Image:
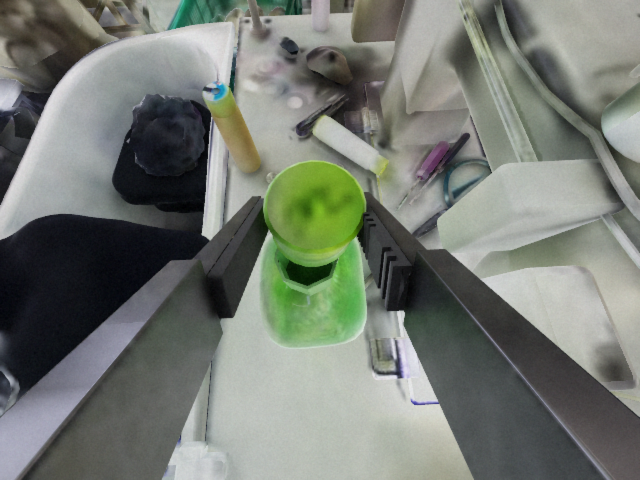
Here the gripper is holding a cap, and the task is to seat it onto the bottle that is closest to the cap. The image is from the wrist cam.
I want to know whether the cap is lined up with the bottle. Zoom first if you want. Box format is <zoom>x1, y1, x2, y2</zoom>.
<zoom>200, 120, 410, 330</zoom>
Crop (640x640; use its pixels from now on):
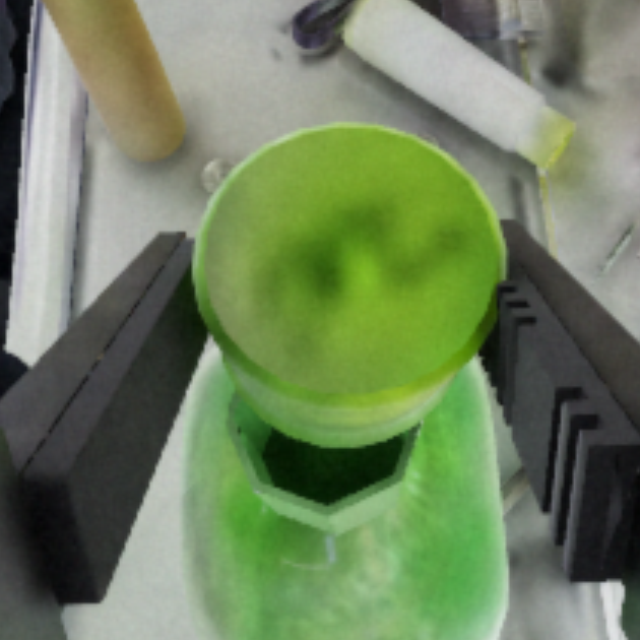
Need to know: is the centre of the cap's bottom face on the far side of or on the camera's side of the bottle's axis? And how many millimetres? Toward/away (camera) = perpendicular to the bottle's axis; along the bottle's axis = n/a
Far side, 12 mm
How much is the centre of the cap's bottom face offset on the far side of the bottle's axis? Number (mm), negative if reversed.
12
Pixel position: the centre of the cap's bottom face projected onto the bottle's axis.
(322, 405)
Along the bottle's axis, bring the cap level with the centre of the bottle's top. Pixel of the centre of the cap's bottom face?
(343, 337)
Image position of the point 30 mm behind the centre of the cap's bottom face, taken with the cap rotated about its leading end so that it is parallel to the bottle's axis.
(333, 227)
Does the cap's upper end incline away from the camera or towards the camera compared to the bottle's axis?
Towards
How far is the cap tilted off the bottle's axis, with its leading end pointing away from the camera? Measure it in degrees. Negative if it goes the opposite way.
5.2
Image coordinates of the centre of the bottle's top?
(324, 412)
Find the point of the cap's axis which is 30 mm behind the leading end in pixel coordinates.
(334, 250)
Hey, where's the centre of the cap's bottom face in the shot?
(342, 326)
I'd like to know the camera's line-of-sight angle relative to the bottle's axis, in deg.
14.9°
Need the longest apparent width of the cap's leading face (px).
244 px
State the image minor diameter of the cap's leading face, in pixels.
233 px
